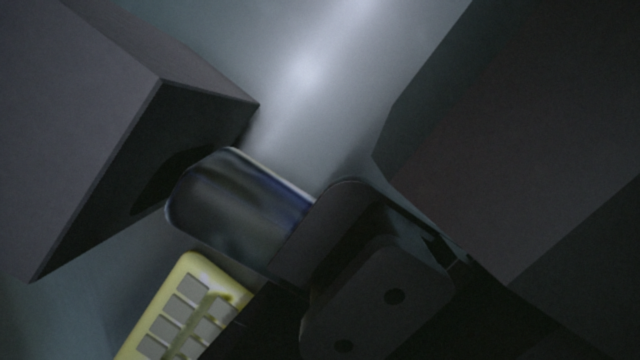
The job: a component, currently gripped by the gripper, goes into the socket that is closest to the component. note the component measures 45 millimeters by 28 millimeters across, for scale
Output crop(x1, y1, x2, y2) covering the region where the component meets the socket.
crop(100, 50, 360, 310)
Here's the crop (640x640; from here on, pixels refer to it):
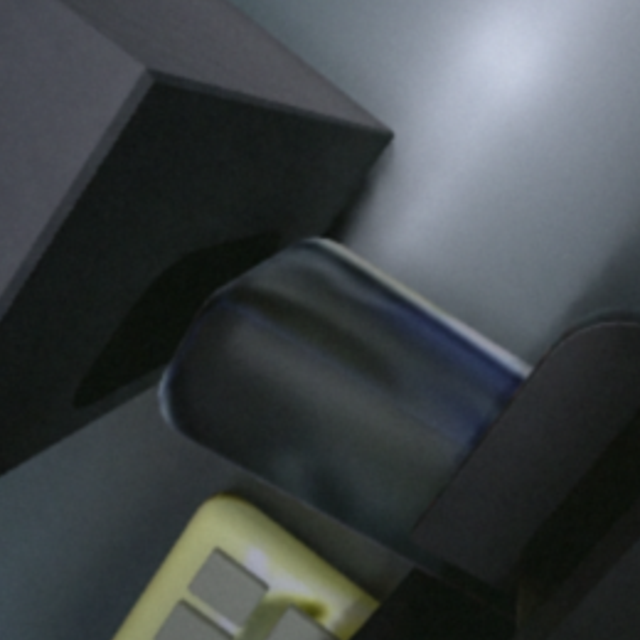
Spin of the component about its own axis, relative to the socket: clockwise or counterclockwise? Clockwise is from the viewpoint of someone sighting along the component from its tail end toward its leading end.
counterclockwise
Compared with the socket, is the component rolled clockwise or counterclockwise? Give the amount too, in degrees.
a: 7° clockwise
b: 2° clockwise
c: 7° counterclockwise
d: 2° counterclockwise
c
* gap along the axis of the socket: 4 mm
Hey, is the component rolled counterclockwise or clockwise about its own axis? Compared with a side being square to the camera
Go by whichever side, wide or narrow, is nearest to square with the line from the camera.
counterclockwise
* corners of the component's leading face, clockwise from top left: (200, 291), (300, 232), (252, 314), (141, 400)
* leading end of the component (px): (231, 305)
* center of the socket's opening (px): (194, 307)
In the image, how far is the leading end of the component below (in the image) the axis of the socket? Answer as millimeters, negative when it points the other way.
-4
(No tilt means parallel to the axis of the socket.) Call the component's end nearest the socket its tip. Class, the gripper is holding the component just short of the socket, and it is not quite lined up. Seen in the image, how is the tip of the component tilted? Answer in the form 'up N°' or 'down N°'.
down 4°
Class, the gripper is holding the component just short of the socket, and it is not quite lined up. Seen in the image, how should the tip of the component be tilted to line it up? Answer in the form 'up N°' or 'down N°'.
up 4°
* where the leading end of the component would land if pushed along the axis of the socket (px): (212, 292)
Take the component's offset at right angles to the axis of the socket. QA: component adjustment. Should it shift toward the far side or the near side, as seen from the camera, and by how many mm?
Near side, 3 mm
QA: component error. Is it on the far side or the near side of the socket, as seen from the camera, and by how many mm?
Far side, 3 mm
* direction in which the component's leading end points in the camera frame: [-0.82, -0.54, -0.18]
